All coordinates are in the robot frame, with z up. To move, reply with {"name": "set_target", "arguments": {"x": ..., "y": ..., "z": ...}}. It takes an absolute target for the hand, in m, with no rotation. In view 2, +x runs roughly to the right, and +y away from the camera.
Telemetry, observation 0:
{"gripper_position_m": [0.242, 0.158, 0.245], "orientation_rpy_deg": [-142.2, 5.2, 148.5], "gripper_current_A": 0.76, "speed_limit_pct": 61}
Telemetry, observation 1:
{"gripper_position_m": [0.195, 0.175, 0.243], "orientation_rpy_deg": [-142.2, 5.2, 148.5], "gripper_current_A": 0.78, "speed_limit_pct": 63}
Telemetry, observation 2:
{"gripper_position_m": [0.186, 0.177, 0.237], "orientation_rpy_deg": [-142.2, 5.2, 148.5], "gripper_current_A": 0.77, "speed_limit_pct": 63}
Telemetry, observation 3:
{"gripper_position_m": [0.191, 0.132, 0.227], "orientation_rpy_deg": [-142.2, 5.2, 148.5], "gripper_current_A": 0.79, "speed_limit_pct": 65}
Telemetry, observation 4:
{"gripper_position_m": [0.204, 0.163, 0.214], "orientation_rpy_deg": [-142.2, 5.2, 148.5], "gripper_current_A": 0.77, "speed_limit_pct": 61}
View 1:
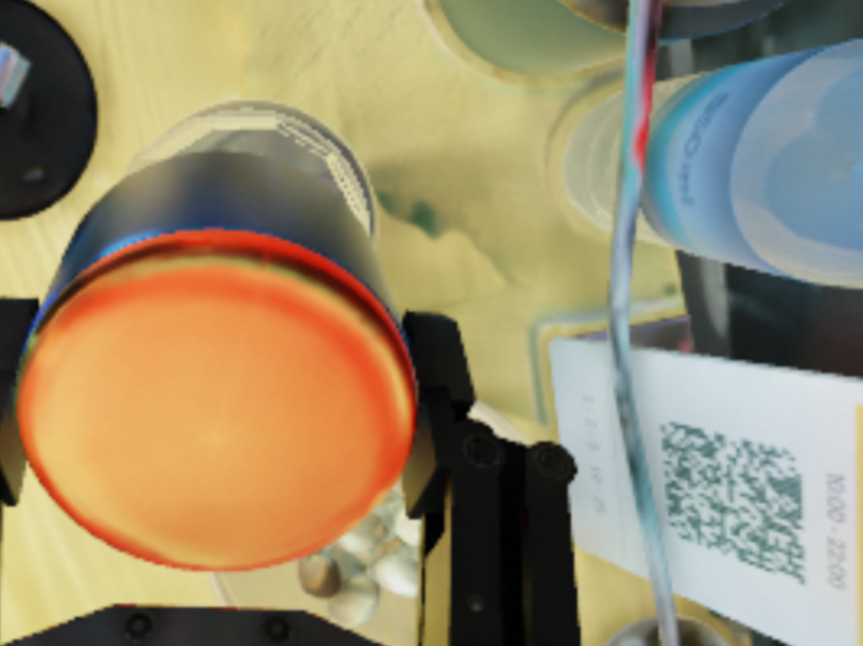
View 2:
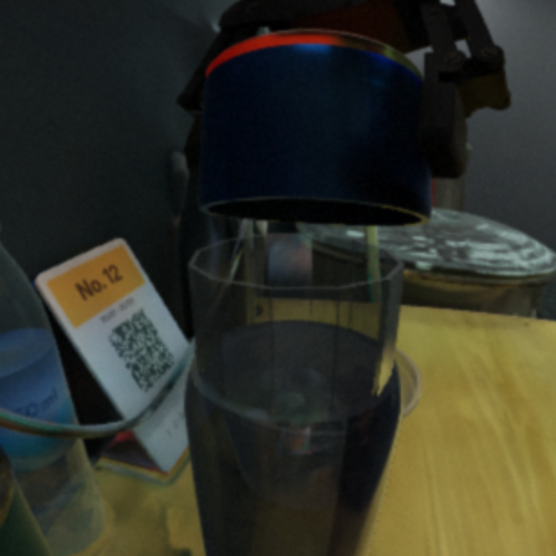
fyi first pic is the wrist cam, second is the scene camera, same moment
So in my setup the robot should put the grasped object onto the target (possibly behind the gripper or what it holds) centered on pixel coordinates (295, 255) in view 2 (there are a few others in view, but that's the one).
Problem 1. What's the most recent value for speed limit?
61%
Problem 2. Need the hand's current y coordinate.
0.163
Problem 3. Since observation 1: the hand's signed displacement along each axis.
[0.009, -0.012, -0.029]
